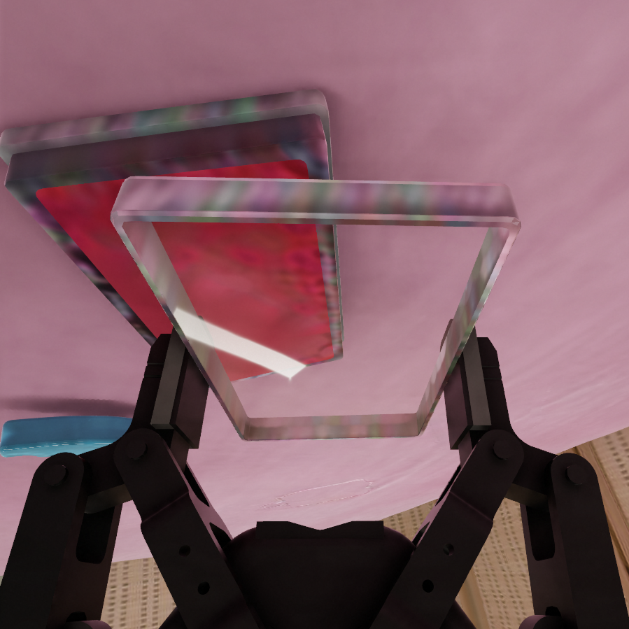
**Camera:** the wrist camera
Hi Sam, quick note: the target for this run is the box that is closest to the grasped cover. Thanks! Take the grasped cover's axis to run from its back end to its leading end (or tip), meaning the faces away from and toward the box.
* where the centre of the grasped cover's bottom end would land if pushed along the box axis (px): (317, 284)
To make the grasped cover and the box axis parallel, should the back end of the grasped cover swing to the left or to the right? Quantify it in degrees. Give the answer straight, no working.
10.6° right
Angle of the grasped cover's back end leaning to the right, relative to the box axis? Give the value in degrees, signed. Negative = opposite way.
-10.6
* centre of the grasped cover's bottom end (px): (329, 345)
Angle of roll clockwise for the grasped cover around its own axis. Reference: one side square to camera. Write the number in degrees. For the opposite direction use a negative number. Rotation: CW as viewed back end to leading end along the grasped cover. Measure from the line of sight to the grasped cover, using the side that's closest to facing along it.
-2.6
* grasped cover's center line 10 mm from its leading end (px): (328, 372)
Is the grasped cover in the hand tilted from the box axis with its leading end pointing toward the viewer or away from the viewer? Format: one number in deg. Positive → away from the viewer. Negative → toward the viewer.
1.8
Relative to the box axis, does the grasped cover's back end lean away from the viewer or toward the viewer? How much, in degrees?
1.8° toward
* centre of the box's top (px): (236, 306)
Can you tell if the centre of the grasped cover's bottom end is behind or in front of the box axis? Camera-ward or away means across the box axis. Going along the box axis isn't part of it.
in front
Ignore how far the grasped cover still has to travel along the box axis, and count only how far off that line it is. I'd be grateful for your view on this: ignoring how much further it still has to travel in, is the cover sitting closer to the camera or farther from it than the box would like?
closer
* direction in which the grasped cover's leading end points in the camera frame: [-0.01, -0.86, 0.51]
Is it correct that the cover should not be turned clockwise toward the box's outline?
Yes
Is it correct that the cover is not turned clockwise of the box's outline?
No
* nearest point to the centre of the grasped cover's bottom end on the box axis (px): (240, 367)
